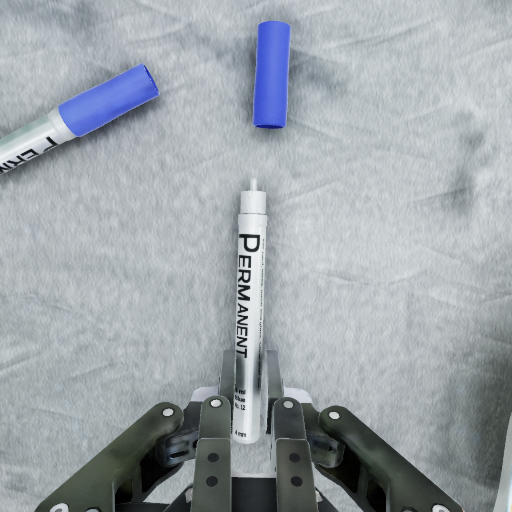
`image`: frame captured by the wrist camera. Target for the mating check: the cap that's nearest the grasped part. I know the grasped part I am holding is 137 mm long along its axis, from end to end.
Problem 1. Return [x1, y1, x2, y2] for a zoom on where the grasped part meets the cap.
[160, 110, 320, 270]
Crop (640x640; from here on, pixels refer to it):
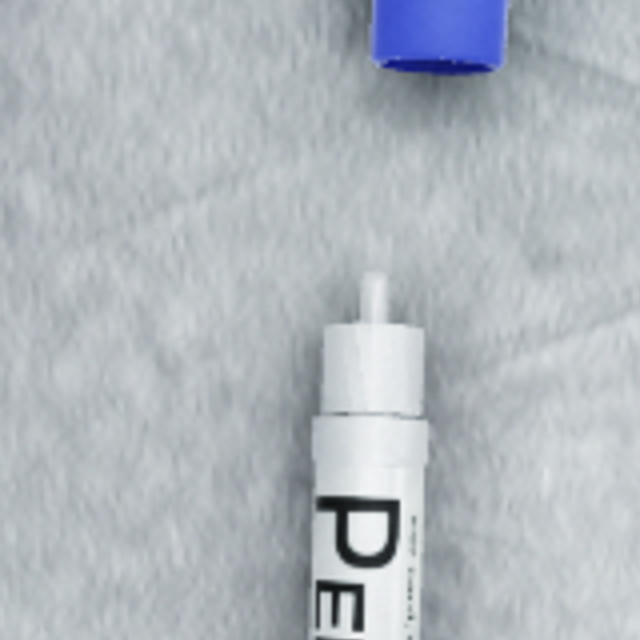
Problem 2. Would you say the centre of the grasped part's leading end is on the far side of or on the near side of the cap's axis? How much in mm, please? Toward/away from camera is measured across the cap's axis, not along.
Hard to tell from this view: somewhere between 8 mm to the near side and 8 mm to the far side. A closer look or another angle would help.
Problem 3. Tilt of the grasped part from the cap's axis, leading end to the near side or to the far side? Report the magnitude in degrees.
far side, 9 deg
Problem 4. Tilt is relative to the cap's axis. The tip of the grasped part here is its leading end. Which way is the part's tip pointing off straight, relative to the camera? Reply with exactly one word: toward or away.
away
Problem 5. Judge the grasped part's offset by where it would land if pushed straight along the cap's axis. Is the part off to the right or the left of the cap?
It's off to the left.
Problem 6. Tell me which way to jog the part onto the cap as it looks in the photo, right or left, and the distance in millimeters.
Right, 7 millimeters
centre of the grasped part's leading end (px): [375, 269]
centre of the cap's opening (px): [437, 66]
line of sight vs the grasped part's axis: 81 deg
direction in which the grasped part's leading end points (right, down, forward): [0.03, -1.00, -0.04]
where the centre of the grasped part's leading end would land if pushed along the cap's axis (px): [384, 67]
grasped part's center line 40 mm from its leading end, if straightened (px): [362, 574]
